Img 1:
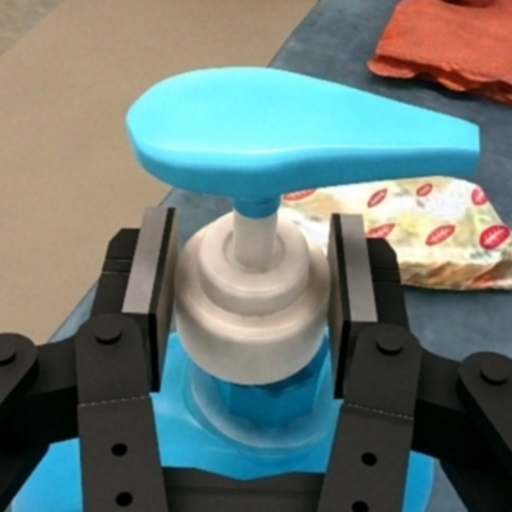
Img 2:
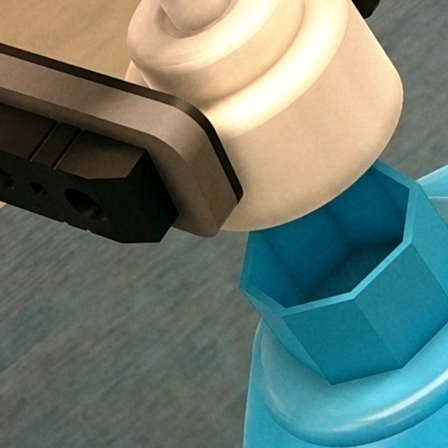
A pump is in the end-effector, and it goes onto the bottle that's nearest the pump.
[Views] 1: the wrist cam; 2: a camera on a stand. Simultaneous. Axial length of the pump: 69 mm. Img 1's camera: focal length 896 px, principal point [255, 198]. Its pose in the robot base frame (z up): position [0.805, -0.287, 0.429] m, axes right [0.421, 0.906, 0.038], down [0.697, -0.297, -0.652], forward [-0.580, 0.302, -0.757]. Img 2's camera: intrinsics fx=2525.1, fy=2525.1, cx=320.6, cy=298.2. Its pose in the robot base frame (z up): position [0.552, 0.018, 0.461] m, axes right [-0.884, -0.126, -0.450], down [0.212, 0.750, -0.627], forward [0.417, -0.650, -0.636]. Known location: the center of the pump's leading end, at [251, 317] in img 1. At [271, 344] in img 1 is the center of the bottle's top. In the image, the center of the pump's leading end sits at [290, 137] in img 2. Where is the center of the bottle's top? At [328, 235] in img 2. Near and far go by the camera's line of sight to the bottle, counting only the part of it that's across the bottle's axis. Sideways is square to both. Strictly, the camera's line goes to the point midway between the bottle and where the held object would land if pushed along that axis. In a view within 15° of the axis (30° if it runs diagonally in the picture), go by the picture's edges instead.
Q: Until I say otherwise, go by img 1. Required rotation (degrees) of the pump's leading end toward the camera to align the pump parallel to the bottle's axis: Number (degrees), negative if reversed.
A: 0
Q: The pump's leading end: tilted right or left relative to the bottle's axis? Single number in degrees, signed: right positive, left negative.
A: 1
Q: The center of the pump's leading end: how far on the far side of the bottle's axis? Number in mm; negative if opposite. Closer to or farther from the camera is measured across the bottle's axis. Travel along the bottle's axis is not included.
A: -2.4
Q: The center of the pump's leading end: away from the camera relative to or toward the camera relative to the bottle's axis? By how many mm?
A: toward, 2.4 mm
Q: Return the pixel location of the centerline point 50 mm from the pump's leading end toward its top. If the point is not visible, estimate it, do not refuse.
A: [257, 176]
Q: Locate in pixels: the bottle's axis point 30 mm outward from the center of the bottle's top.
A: [278, 273]
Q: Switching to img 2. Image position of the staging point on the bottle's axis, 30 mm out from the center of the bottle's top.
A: [229, 94]
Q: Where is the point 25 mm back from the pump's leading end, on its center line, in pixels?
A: [206, 12]
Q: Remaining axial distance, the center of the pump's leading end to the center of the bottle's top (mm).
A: 14.8 mm
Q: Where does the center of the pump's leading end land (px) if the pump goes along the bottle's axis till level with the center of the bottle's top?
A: [336, 204]
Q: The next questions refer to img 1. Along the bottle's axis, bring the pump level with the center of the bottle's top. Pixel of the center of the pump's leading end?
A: [249, 350]
